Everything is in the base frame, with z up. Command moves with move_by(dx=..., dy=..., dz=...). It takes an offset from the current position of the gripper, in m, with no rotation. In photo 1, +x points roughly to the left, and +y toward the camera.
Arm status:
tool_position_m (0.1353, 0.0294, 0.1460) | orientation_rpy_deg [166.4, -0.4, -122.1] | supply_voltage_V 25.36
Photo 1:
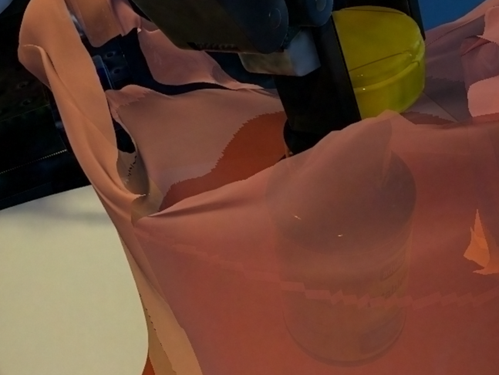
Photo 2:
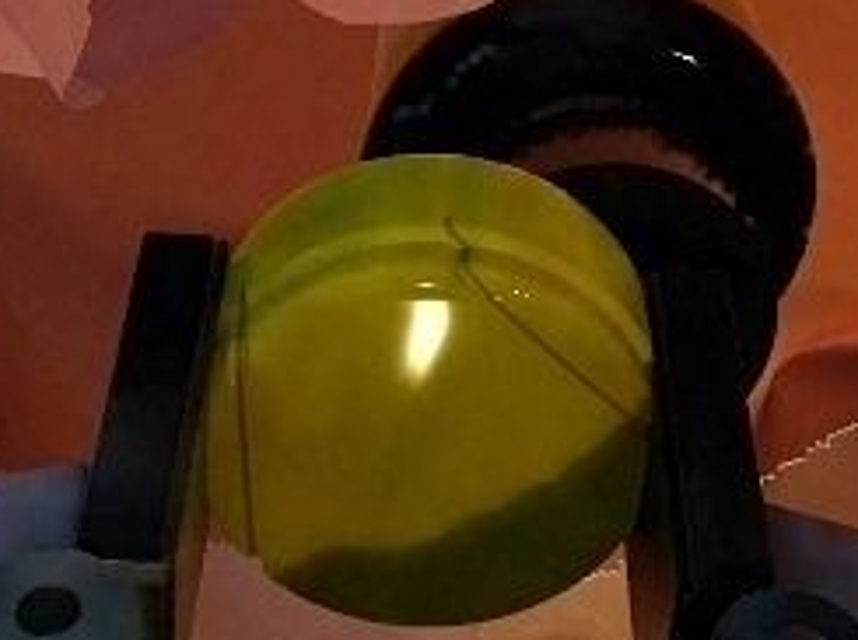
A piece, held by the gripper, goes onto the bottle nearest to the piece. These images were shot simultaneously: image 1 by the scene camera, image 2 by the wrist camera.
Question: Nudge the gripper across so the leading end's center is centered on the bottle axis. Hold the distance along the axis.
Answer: move_by(dx=0.0079, dy=0.0143, dz=0.0000)
